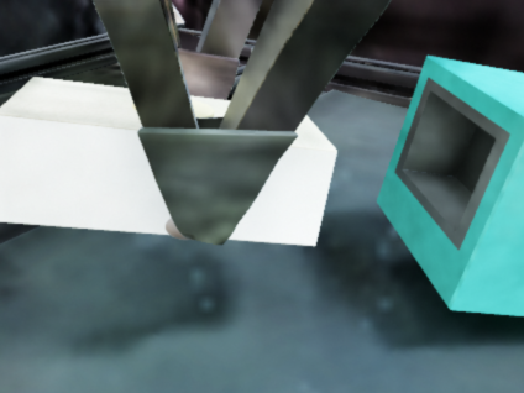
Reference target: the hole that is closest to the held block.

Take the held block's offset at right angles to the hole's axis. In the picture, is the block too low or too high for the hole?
It's too low in the picture.

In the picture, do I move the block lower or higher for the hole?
Move it higher in the picture.

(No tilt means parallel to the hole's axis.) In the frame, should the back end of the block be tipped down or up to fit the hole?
up

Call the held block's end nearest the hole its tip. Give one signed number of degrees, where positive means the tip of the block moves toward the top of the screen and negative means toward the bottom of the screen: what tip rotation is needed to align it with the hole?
-2

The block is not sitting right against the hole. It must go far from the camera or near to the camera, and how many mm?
Near to the camera, by 1 mm.

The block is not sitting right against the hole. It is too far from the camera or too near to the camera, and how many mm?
Too far from the camera, by 1 mm.
